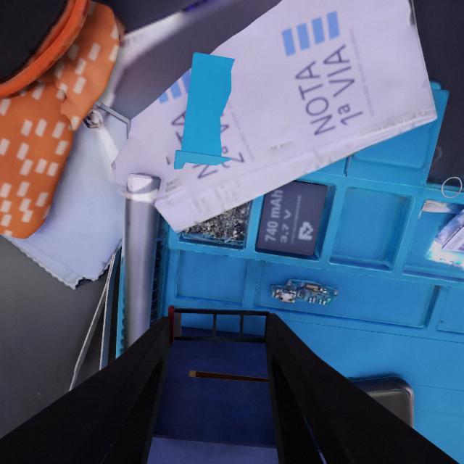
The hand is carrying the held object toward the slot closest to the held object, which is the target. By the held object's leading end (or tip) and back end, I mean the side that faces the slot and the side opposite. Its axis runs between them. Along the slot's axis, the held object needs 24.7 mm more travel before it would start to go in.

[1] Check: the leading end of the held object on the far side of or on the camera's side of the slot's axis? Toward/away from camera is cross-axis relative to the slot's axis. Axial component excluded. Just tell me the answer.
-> camera's side

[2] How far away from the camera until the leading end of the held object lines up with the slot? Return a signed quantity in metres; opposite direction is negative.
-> 0.012

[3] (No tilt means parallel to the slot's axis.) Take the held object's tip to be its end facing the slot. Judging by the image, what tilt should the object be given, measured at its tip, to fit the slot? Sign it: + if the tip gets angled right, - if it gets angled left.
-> -5°
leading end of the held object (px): (217, 344)
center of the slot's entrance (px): (239, 378)
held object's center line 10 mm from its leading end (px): (218, 322)
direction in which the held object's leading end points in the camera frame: [-0.05, 0.98, 0.20]
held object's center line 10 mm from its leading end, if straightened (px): (221, 322)
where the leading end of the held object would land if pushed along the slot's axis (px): (210, 393)
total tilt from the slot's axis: 5°
